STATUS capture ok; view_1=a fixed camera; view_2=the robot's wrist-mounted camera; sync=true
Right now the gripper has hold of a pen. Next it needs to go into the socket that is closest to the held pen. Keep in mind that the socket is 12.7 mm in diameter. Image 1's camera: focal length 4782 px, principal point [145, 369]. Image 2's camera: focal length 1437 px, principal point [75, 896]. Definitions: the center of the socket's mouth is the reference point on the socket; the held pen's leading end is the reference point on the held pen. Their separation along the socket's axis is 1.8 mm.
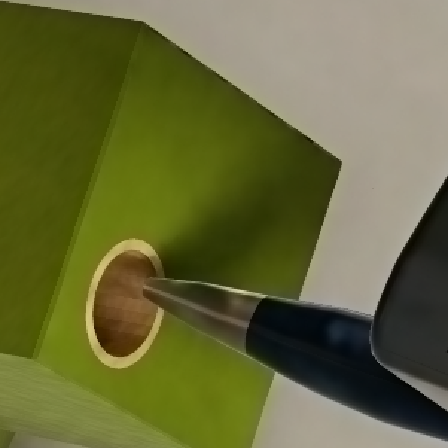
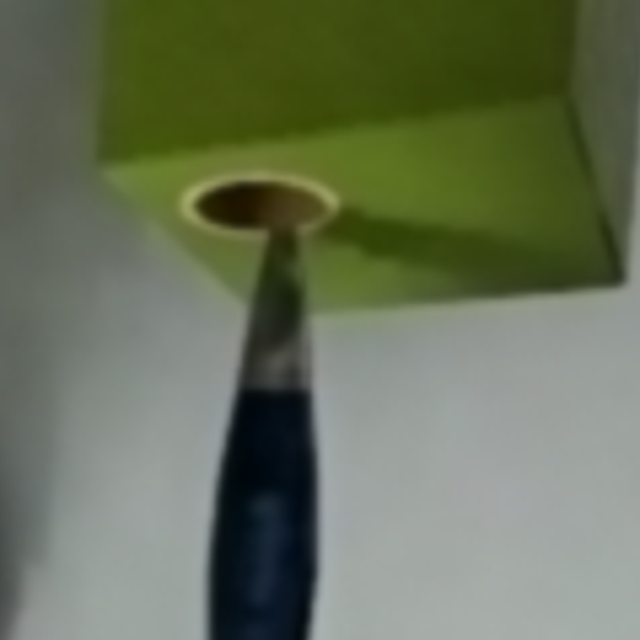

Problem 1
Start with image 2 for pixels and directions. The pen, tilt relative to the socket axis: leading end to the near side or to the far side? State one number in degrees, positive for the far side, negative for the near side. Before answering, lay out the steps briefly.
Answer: If it were straight, the pen would be seen about 70° from end-on
It's seen about 85° from end-on
Its back end leans 85 - 70 = 15° to the far side, so its leading end points to the near side
Final answer: -15
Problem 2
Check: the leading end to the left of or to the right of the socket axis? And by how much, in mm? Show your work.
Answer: Leading end at [284, 225], socket at [259, 207]
Gap along the axis ≈ 1.8 mm
Pushed straight in, it lands at [285, 206]
Its miss has a component of 26.3 px right
Scale that way ≈ 10.43 px/mm
Offset = 26.3 / 10.43 = 2.5 mm
Final answer: right, 2.5 mm
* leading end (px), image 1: [147, 287]
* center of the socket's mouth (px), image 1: [126, 303]
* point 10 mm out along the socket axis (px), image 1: [194, 316]
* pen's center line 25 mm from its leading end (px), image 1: [337, 353]
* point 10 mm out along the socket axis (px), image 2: [252, 313]
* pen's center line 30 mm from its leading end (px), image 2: [263, 541]
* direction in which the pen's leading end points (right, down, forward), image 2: [0.02, -0.93, -0.35]
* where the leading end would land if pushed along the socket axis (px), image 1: [134, 284]
